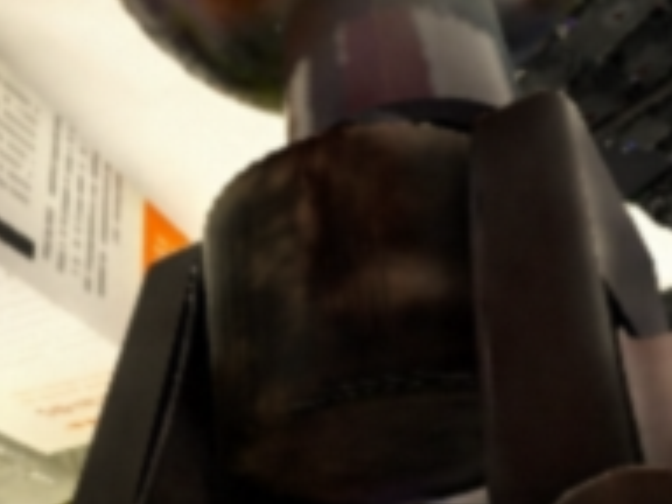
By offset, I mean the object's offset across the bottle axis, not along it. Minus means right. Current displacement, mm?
4.5 mm
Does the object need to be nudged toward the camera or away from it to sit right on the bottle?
Away from it
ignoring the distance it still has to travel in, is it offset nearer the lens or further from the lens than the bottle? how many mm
nearer the lens, 2.9 mm
